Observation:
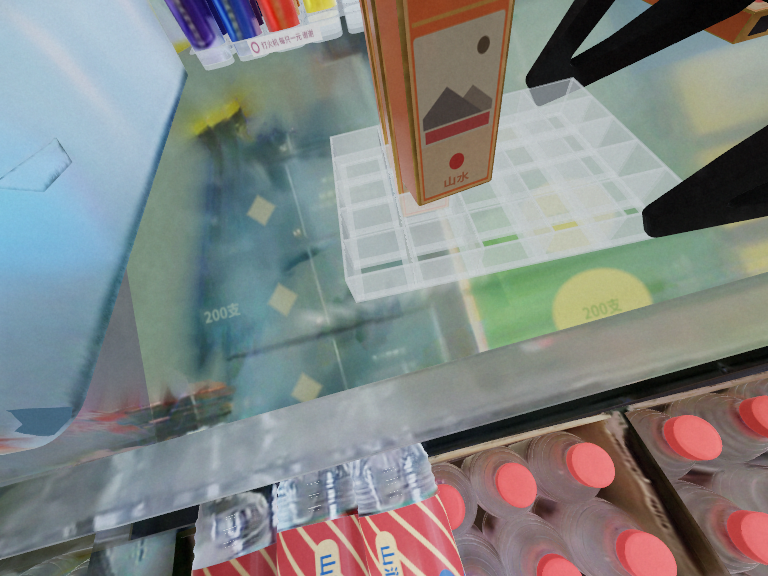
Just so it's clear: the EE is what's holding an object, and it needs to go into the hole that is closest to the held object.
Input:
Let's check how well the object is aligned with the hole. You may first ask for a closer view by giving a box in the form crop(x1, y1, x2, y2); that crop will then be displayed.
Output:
crop(230, 0, 690, 460)
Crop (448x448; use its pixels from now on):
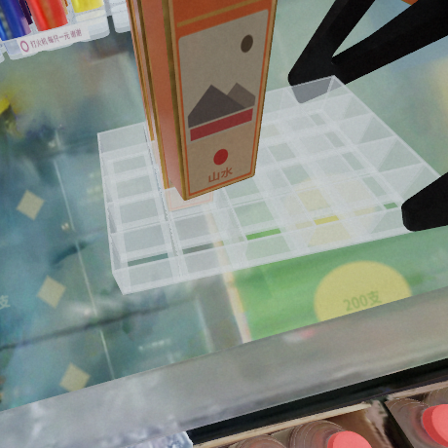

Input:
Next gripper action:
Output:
Swing the object's rear end 2° to the right and 5° nearer to the camera, pivoting on its bottom. Roll it 9° clockwise, as seen from its rear end. Then slide it straight in.

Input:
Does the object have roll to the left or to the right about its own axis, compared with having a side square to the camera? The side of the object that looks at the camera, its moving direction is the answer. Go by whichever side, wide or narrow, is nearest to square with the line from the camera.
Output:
right
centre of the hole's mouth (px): (206, 230)
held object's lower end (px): (209, 176)
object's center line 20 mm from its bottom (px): (208, 81)
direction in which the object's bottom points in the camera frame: [0.17, 0.58, 0.80]
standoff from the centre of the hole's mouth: 20.0 mm
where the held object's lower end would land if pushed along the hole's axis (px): (207, 231)
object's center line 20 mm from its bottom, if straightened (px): (212, 86)
